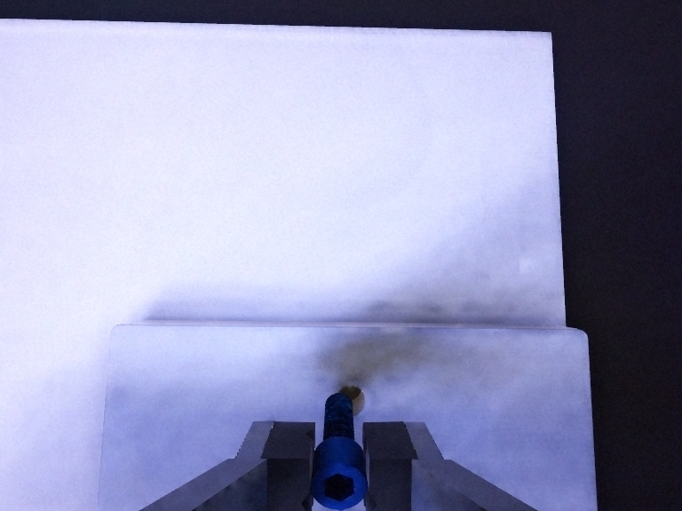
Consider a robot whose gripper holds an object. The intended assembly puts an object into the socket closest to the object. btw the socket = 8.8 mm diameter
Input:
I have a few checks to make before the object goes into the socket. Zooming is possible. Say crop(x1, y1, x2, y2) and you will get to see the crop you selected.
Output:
crop(280, 371, 420, 511)
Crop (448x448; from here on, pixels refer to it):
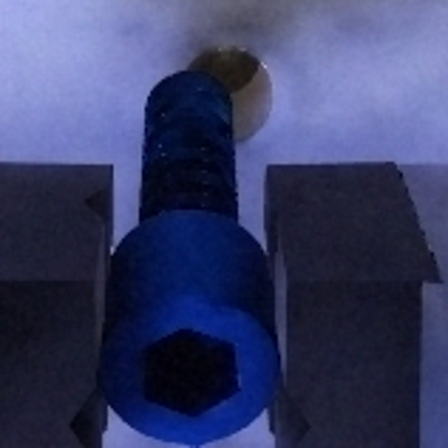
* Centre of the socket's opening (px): [225, 95]
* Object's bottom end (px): [188, 105]
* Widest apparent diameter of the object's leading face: 88 px
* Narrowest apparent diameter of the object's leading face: 76 px
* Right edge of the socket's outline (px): [272, 90]
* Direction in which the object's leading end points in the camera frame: [-0.01, -0.22, 0.98]
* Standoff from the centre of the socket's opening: 4 mm
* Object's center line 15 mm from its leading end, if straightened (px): [190, 170]
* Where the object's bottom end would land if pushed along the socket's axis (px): [188, 92]
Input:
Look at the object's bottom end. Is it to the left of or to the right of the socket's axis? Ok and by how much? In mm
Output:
4 mm left
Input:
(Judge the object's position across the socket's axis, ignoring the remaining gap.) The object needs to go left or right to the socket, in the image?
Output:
Right
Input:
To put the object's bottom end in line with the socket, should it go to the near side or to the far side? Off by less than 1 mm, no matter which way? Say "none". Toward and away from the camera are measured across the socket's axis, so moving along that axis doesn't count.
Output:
none
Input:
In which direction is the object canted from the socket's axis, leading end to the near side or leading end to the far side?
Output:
Near side
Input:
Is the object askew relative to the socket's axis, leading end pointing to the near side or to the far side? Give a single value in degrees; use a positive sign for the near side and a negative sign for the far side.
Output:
18
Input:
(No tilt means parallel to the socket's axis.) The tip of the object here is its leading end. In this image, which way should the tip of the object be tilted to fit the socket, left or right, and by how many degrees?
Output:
Left, 2 degrees
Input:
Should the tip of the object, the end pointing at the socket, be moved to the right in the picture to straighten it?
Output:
No
